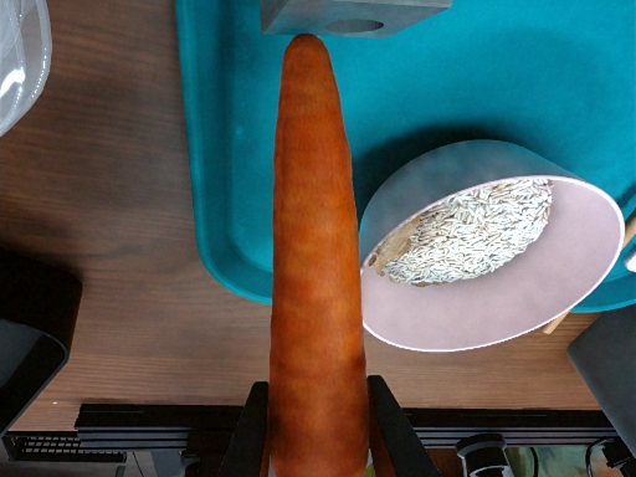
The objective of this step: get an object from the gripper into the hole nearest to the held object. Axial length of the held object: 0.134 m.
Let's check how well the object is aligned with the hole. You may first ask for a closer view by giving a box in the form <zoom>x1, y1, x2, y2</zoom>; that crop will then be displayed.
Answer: <zoom>150, 0, 440, 290</zoom>
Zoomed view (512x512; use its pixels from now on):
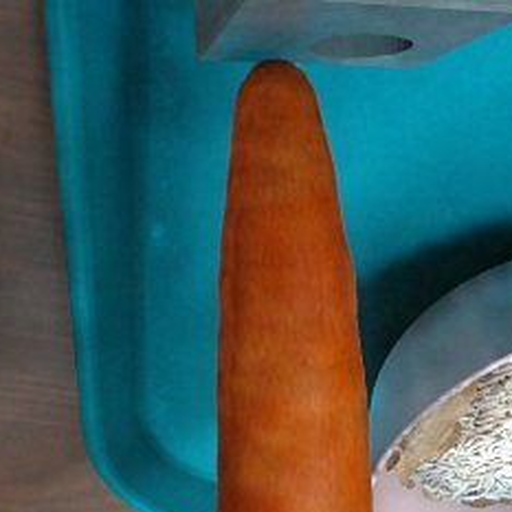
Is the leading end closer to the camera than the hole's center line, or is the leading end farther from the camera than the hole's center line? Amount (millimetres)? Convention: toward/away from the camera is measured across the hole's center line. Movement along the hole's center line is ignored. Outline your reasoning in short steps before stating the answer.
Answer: Leading end at [275, 56], hole at [361, 46]
Gap along the axis ≈ 1.6 mm
Pushed straight in, it lands at [274, 42]
Its miss has a component of 8.0 px closer to the camera
Scale that way ≈ 1.9 px/mm
Offset = 8.0 / 1.9 = 4.2 mm
Final answer: 4.2 mm closer
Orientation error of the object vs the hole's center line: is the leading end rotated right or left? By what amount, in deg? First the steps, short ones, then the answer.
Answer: Leading end at [275, 56]
50 mm back along its center line: [287, 439]
If it were straight, that would be at [288, 438]
The difference has a component of 1.3 px left
At about 6.92 px/mm, that's 1.3 / 6.92 = 0.2 mm
Its rear end leans asin(0.2 / 50) = 0° that way
Final answer: 0 degrees
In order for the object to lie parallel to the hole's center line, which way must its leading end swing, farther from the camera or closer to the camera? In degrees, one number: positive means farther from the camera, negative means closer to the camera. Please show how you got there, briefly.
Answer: If it were straight, the object would be seen about 78° from end-on
It's seen about 78° from end-on
Its rear end leans 78 - 78 = 0°
Final answer: 0
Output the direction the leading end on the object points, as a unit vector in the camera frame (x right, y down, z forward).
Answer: [-0.03, -0.96, -0.27]
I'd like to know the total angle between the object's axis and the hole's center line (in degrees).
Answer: 0
